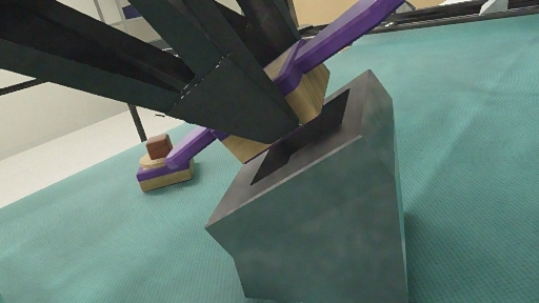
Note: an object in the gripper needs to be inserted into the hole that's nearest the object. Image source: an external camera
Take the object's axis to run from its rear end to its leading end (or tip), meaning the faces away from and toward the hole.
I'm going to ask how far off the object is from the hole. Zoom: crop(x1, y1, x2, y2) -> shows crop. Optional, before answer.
crop(230, 30, 430, 230)
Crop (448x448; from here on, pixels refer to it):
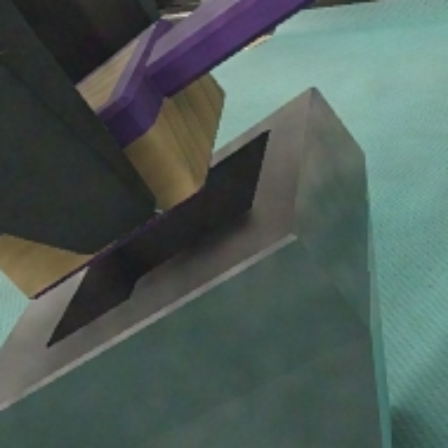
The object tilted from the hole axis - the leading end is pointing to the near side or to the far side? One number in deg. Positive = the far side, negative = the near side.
+5
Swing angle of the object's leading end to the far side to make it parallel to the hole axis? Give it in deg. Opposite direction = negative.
-5
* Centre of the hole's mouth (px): x=162, y=233
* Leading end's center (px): x=133, y=196
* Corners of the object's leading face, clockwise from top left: x=80, y=199, x=230, y=95, x=208, y=194, x=29, y=306
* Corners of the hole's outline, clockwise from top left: x=104, y=238, x=271, y=126, x=247, y=226, x=42, y=351
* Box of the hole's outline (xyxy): [42, 126, 271, 351]
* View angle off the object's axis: 74°
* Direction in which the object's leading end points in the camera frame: [0.65, 0.70, 0.30]
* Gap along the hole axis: 6.9 mm
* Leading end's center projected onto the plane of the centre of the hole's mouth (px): x=163, y=232
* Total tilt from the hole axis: 5°
